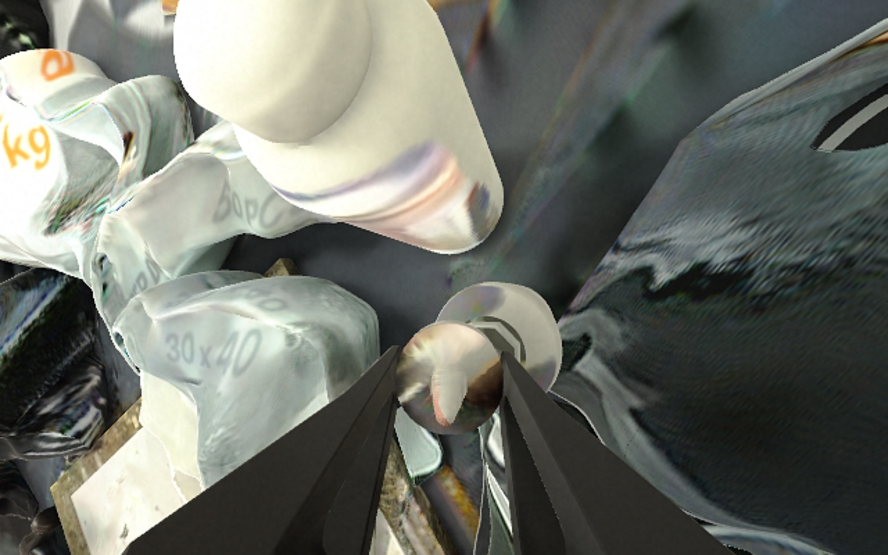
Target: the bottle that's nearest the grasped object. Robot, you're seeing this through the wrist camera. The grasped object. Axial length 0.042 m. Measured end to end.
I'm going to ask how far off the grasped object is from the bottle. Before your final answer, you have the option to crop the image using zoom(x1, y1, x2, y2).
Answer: zoom(370, 250, 580, 460)
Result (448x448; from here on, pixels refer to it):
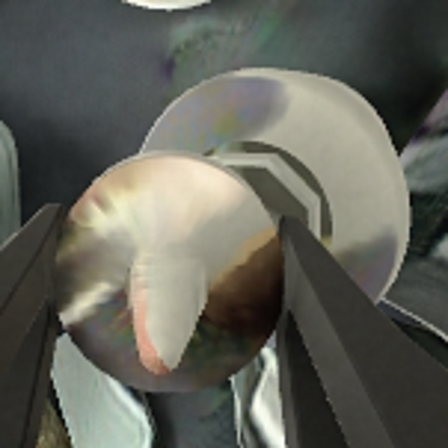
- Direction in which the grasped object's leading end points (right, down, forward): [0.05, 0.02, 1.00]

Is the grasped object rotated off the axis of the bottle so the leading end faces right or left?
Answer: Left
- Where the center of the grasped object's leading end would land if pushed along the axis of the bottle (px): (191, 233)
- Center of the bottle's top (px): (238, 233)
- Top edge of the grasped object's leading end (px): (170, 149)
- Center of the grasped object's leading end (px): (170, 253)
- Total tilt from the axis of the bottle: 15°
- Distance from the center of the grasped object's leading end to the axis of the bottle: 9.6 mm
